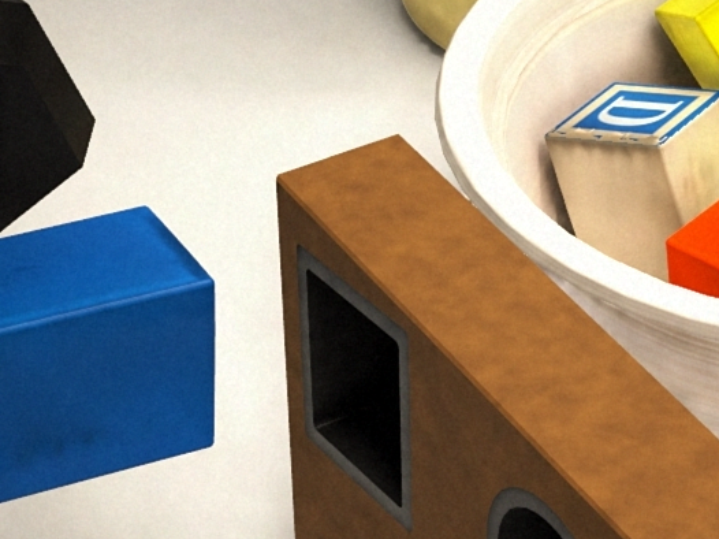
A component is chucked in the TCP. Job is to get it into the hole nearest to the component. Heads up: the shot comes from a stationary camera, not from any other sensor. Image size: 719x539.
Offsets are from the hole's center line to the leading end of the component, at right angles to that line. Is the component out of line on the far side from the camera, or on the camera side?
On the camera side, 4.9 mm.
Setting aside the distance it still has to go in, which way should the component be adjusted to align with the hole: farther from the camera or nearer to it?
Farther
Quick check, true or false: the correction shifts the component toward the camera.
False
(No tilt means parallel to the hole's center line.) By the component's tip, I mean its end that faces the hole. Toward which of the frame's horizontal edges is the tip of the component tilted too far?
Toward the bottom edge
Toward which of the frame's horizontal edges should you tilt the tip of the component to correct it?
Toward the top edge
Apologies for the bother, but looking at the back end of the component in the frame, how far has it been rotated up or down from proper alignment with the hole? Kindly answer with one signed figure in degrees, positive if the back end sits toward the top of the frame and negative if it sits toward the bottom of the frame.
+6°
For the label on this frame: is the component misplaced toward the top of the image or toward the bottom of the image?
Top
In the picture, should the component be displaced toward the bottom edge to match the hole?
Yes
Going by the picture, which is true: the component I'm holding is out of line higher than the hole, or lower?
higher
